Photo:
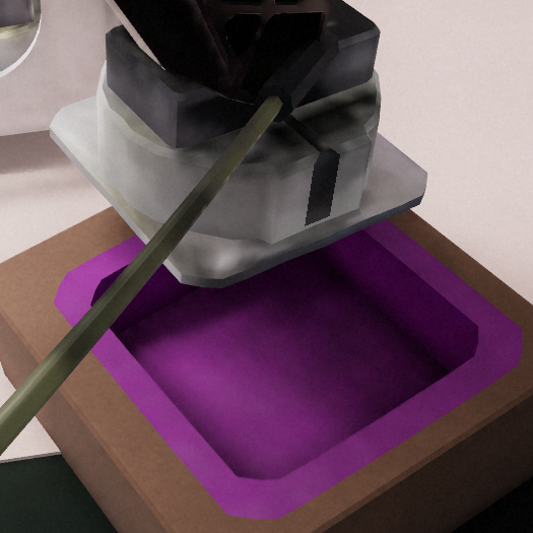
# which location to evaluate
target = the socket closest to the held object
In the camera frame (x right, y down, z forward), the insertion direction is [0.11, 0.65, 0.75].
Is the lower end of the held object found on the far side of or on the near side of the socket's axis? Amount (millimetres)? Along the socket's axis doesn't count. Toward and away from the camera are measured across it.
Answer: far side, 19.3 mm

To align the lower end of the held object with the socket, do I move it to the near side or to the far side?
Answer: near side

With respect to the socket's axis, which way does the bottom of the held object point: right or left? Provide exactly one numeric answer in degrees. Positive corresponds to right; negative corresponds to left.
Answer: -6

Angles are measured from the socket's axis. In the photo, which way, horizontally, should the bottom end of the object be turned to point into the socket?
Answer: Right

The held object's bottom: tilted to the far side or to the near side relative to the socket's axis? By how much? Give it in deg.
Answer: near side, 4 deg

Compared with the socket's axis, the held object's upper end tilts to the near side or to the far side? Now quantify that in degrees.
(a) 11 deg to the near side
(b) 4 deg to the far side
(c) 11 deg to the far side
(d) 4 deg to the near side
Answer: b

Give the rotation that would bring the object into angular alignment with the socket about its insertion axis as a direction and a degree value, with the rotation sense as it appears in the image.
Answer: anticlockwise 2 deg

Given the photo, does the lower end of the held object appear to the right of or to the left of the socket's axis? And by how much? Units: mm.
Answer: left, 6.8 mm

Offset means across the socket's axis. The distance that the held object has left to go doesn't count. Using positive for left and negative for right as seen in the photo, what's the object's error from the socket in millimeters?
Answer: +6.8 mm
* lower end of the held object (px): (232, 164)
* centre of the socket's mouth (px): (277, 315)
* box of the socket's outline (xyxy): [77, 173, 499, 497]
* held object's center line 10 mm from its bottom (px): (236, 115)
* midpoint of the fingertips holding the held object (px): (267, 48)
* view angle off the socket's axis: 41 deg
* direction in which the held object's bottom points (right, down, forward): [0.00, 0.69, 0.72]
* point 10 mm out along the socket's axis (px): (277, 275)
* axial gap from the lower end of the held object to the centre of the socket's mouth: 17.3 mm
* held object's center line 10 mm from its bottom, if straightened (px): (229, 118)
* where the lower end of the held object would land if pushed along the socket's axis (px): (235, 237)
